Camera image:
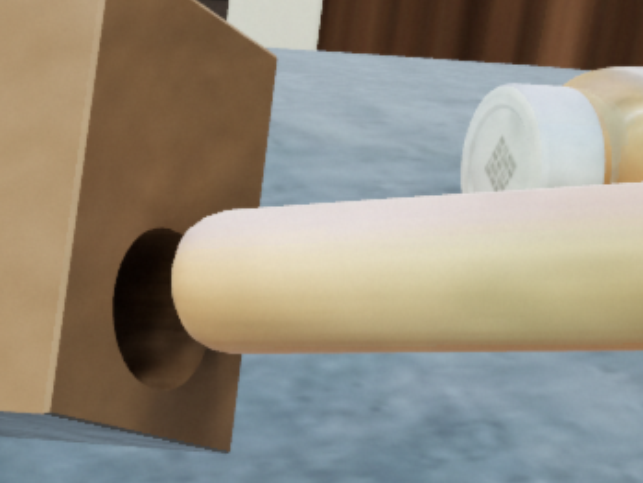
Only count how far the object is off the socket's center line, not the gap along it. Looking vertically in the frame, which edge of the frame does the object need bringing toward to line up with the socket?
The bottom edge
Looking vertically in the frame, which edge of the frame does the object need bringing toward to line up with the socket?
The bottom edge
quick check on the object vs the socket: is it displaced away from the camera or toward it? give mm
away from the camera, 3.6 mm
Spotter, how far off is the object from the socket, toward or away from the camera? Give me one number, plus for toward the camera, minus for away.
-3.6 mm
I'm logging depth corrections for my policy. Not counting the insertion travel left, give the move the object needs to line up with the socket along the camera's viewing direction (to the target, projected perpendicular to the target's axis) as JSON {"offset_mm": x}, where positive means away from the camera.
{"offset_mm": -3.6}
